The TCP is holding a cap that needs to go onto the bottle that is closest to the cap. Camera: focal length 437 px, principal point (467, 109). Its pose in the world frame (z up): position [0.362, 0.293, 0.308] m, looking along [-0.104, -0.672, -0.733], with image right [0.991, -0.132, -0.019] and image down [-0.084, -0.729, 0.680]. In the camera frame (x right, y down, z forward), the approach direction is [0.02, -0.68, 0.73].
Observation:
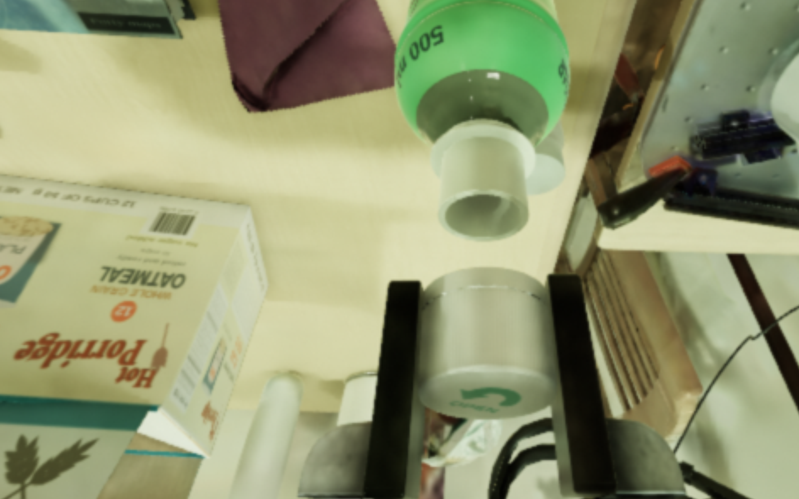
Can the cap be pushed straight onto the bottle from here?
Not yet. Swing the cap's tail end 3° away from the camera, pivoting on its leading end. Shift the cap 2.4 mm towards the camera. Then push it straight on.
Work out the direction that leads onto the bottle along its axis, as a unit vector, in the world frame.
[0.00, 0.00, -1.00]
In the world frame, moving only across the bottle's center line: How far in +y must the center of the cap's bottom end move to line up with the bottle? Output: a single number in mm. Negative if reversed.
2.4
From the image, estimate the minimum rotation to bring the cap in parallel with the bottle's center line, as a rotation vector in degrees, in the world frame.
[3, -1, 0]
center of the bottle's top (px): (483, 218)
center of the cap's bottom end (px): (485, 300)
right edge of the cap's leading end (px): (548, 299)
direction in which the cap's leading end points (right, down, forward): [0.00, -0.63, 0.77]
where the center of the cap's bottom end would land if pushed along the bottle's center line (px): (484, 222)
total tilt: 4°
